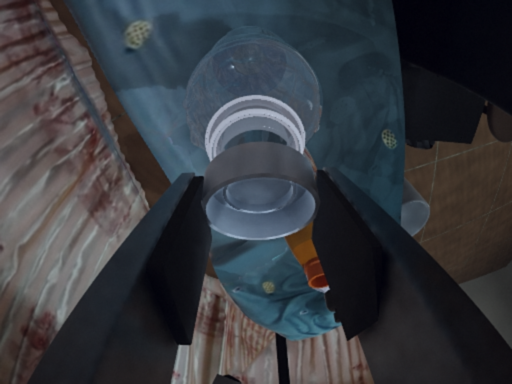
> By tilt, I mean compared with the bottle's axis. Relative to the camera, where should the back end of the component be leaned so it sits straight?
Toward the camera
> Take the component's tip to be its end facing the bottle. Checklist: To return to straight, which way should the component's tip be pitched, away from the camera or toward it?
The tip should be pitched 14° away from the camera.
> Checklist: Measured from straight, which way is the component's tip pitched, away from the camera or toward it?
The tip is pitched 14° toward the camera.
